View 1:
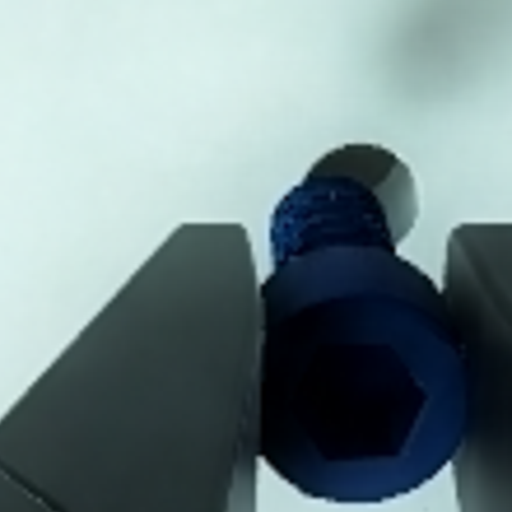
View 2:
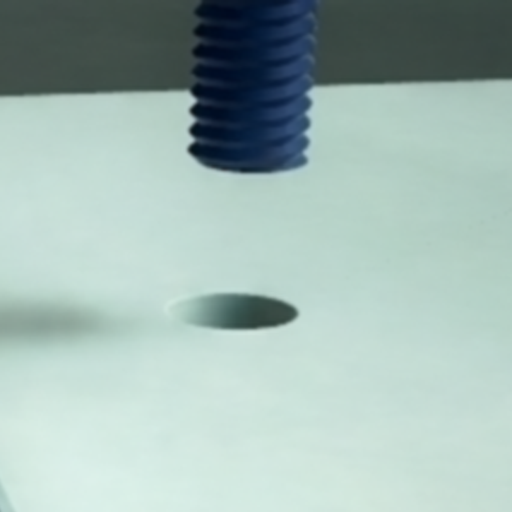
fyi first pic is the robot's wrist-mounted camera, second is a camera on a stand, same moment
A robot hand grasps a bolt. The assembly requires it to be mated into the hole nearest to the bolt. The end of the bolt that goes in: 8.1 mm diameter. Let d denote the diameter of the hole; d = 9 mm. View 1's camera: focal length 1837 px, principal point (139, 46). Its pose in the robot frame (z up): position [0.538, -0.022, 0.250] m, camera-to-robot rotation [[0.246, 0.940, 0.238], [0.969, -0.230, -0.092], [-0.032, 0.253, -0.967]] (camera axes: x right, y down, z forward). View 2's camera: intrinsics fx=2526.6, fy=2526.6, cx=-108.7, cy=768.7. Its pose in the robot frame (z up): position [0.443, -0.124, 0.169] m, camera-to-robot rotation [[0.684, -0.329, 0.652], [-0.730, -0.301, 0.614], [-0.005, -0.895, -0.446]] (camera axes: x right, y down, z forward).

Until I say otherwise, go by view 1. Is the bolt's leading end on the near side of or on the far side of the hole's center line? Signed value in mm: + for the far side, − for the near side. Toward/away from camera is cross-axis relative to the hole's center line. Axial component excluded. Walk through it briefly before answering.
View 1: leading end at (328, 227), hole at (359, 201)
View 2: leading end at (247, 159), hole at (232, 309)
Let g be the gap along the axis, d the offset away from view 1's camera, and s the offset to the right in view 1
s ≈ -2.7 mm
In view 1 it looks 1.2 mm out along the axis: 0.34 g + 0.94 d + 0.03 s = 1.2
In view 2 it looks 10.0 mm out along the axis: 0.96 g + 0.22 d + 0.16 s = 10.0
Solving: g = 11.5 mm, d = -2.8 mm
So: -2.8

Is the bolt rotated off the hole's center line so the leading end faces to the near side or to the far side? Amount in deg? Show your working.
Leading end at (328, 227)
20 mm back along its center line: (347, 341)
If it were straight, that would be at (350, 345)
The difference has a component of 4.5 px to the near side
At about 15.72 px/mm, that's 4.5 / 15.72 = 0.3 mm
Its tail end leans asin(0.3 / 20) = 1° that way, so its leading end points to the far side
So: 1° to the far side

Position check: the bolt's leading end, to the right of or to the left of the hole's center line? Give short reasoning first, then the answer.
Leading end at (328, 227), hole at (359, 201)
Gap along the axis ≈ 11.5 mm
Pushed straight in, it lands at (317, 174)
Its miss has a component of 35.3 px left
Scale that way ≈ 13.27 px/mm
Offset = 35.3 / 13.27 = 2.7 mm
So: Left
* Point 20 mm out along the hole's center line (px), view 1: (385, 304)
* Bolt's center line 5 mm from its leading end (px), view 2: (251, 84)
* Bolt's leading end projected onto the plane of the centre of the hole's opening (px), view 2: (238, 325)
